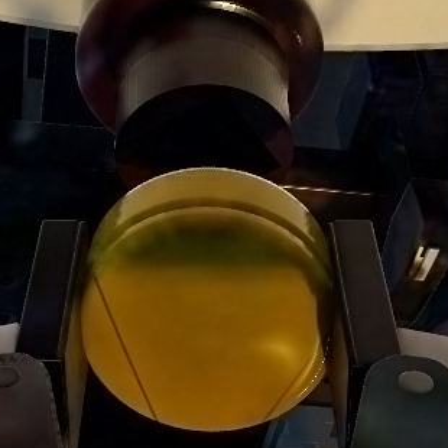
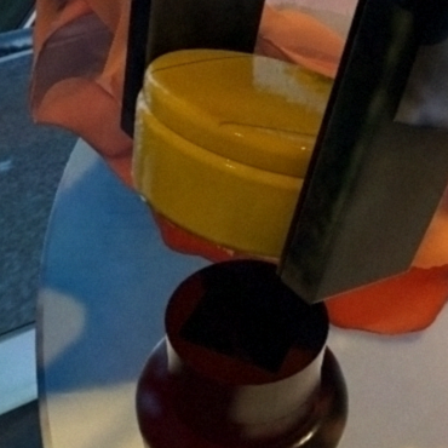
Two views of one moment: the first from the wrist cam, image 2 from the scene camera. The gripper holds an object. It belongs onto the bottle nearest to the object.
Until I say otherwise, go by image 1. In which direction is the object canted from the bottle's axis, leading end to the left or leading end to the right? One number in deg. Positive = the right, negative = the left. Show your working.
Leading end at x=208, y=276
10 mm back along its center line: x=207, y=310
If it were straight, that would be at x=211, y=323
The difference has a component of 2.7 px to the left
At about 6.41 px/mm, that's 2.7 / 6.41 = 0.4 mm
Its tail end leans asin(0.4 / 10) = 2° that way, so its leading end points to the right
Final answer: +2
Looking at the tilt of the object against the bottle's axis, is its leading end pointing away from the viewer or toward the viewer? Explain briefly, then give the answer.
If it were straight, the object would be seen about 48° from end-on
It's seen about 32° from end-on
Its tail end leans 48 - 32 = 16° toward the viewer, so its leading end points away from the viewer
Final answer: away
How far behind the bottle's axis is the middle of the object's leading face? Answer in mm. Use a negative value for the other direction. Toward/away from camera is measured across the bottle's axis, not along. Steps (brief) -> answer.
Image 1: leading end at x=208, y=276, bottle at x=203, y=153
Image 2: leading end at x=256, y=191, bottle at x=247, y=316
Let g be the gap along the axis, d the offset away from image 1's camera, and s the offset to the right in image 1
s ≈ -0.3 mm
In image 1 it looks 20.0 mm out along the axis: 0.67 g + 0.75 d = 20.0
In image 2 it looks 20.3 mm out along the axis: 0.65 g - 0.49 d - 0.58 s = 20.3
Solving: g = 30.5 mm, d = -0.6 mm
Final answer: -0.6
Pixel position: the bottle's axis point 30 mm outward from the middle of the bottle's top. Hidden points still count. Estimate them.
x=210, y=275
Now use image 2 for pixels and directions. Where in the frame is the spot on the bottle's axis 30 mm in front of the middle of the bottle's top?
x=254, y=196
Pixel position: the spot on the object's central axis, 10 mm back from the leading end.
x=271, y=132
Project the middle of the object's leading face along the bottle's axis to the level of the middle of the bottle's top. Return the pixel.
x=249, y=314
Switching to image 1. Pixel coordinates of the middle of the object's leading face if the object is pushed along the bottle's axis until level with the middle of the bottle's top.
x=201, y=151
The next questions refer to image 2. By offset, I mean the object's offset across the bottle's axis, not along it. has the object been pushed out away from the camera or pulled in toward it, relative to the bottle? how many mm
pushed out away from the camera, 0.6 mm
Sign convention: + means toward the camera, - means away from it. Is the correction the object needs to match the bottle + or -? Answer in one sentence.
The correction is +.
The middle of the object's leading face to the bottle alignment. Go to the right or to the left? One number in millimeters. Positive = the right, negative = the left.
-0.2
